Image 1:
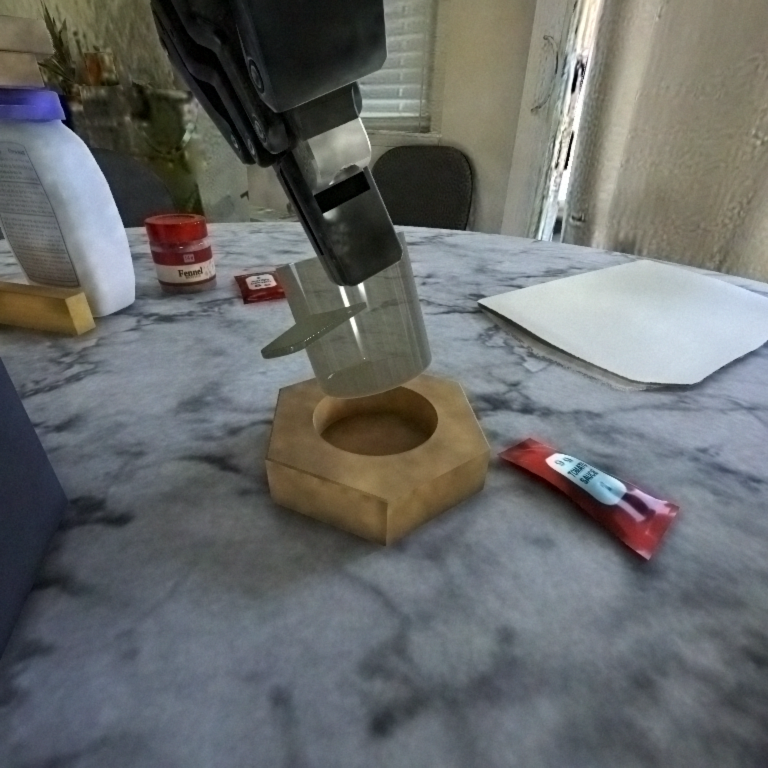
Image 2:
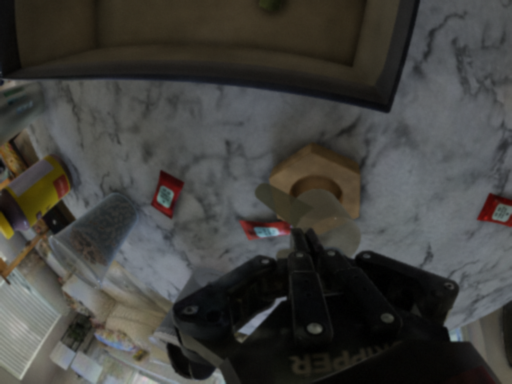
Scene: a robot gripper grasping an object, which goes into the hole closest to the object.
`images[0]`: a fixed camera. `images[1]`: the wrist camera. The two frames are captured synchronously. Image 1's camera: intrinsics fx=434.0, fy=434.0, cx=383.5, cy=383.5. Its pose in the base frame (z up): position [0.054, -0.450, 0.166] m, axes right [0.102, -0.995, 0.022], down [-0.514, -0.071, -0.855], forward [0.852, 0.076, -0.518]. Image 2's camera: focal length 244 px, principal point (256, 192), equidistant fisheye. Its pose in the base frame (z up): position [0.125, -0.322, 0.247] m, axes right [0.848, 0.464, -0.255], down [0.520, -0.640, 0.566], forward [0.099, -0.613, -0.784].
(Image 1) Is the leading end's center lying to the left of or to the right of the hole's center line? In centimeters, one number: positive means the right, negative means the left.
0.03
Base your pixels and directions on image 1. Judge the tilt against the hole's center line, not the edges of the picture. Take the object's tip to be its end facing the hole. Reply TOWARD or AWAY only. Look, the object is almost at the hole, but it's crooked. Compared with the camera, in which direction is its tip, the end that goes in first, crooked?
TOWARD
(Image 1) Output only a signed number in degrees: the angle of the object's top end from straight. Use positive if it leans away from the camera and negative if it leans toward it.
12
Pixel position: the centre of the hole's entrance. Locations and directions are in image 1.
(375, 414)
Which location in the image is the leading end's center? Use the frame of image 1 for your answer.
(377, 375)
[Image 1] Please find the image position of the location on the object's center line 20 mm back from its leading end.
(362, 325)
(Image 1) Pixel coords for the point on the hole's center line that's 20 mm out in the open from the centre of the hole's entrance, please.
(376, 371)
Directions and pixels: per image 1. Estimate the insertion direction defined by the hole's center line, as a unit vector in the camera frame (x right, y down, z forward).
[-0.02, 0.86, 0.52]
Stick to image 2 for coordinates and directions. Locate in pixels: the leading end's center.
(314, 211)
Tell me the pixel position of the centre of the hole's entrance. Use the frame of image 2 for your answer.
(315, 198)
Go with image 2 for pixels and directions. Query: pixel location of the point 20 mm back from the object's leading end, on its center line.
(320, 223)
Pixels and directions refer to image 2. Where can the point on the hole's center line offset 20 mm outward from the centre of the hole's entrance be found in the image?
(314, 212)
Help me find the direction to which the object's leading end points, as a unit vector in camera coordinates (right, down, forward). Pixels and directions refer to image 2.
[-0.05, -0.42, 0.90]
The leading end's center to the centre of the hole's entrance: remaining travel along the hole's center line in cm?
1.83 cm
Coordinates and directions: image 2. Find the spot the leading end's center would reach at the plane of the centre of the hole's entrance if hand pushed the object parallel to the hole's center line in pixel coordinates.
(315, 198)
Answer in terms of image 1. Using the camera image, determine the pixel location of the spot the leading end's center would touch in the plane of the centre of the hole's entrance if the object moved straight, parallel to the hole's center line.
(376, 415)
